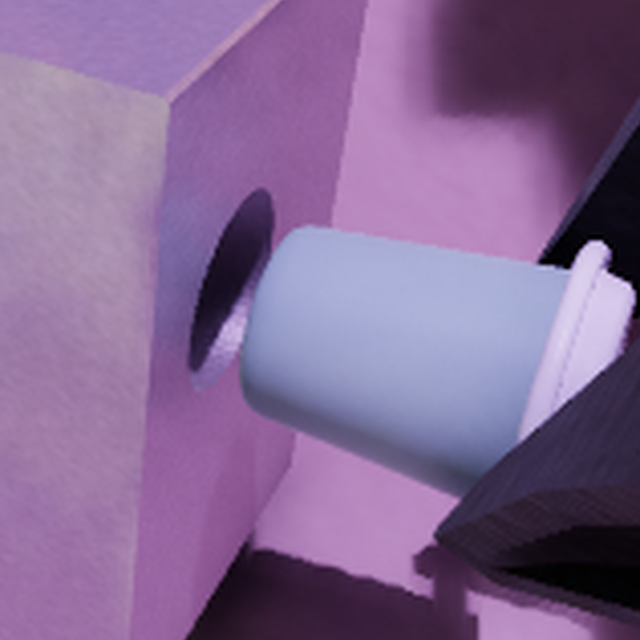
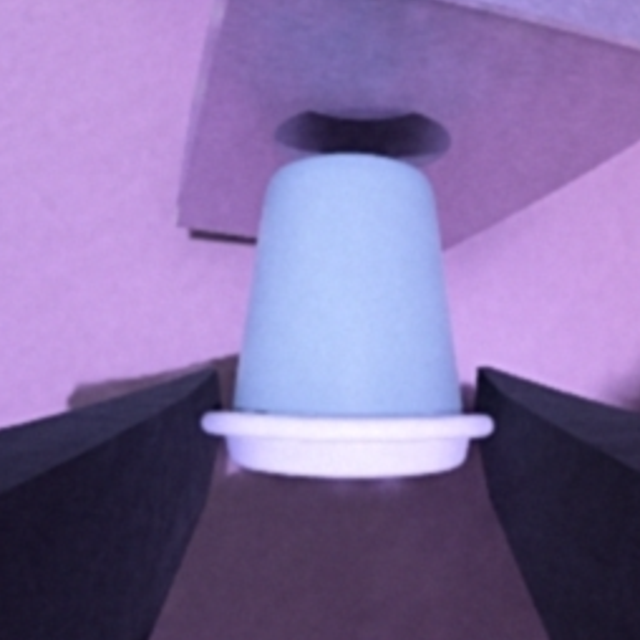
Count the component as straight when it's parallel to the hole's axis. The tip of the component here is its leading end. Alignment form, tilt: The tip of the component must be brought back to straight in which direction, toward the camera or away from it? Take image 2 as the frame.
The tip must be brought back 2.3° toward the camera.

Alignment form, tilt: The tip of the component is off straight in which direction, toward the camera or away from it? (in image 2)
The tip is off straight by 2.3° away from the camera.

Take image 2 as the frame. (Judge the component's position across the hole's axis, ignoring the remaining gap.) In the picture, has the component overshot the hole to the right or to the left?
It has overshot to the left.

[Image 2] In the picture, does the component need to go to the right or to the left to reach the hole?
It needs to go to the right.
